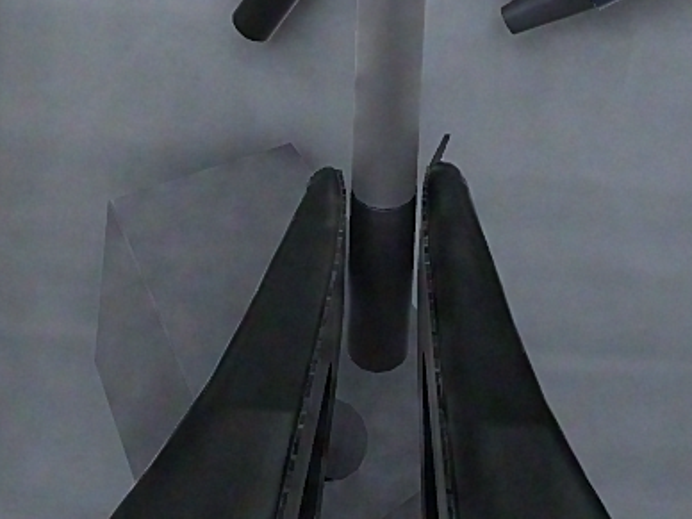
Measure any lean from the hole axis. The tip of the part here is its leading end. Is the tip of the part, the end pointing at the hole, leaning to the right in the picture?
Yes
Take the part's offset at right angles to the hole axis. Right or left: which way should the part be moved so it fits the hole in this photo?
left
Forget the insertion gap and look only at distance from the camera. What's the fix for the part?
Move it away from the camera.
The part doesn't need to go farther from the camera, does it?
Yes, it does.
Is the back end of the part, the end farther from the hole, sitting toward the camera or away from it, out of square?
Away from it
